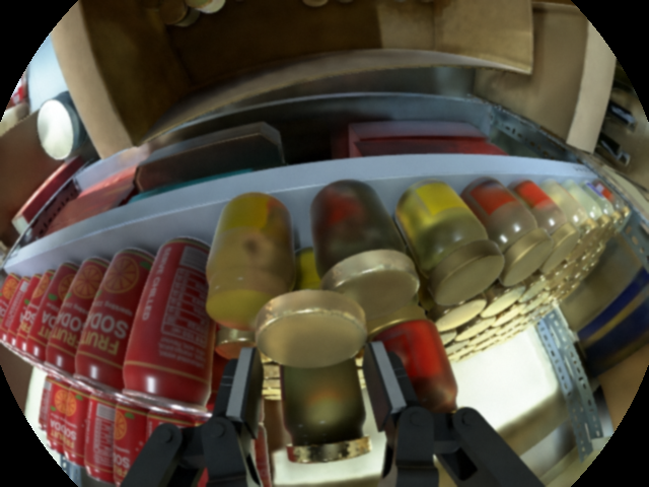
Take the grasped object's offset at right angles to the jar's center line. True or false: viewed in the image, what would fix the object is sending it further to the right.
False

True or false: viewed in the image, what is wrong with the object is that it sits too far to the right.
True

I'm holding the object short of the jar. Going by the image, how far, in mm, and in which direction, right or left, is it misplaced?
30.0 mm, right

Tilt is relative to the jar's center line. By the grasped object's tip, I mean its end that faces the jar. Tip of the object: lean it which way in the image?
Left

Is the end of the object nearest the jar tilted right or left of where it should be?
right

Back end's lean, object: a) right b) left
b

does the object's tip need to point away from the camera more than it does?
no

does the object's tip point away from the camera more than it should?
yes

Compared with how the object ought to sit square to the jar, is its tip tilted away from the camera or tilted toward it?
Away from the camera

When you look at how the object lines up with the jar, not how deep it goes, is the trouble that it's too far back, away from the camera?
No

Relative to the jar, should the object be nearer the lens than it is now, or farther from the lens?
Farther

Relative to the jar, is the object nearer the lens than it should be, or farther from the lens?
Nearer
